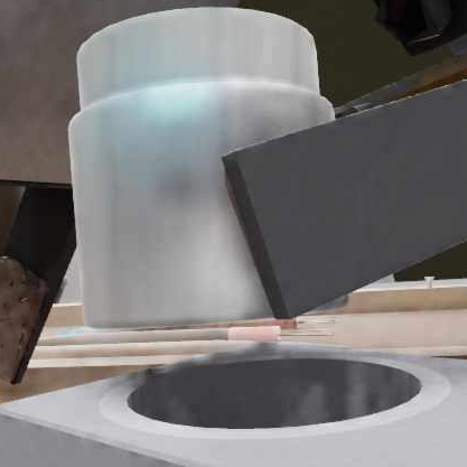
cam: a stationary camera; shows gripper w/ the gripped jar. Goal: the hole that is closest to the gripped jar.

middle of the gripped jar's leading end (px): [217, 316]
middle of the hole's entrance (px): [273, 386]
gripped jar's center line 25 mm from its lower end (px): [207, 186]
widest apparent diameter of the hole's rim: 294 px
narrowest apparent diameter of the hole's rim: 69 px
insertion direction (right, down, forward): [0.06, 1.00, 0.07]
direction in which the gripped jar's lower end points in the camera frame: [0.08, 1.00, -0.01]
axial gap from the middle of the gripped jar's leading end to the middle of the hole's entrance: 0.013 m
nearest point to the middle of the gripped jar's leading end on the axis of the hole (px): [268, 318]
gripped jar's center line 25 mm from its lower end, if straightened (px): [209, 185]
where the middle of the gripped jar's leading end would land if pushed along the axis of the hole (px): [222, 381]
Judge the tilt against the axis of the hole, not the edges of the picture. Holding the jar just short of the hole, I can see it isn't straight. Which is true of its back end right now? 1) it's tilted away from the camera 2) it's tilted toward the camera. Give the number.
1
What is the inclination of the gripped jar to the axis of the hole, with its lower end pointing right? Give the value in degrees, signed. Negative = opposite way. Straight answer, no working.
0.9
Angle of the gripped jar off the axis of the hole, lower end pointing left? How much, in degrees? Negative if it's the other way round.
-0.9
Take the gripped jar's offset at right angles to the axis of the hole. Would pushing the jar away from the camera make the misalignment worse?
Yes
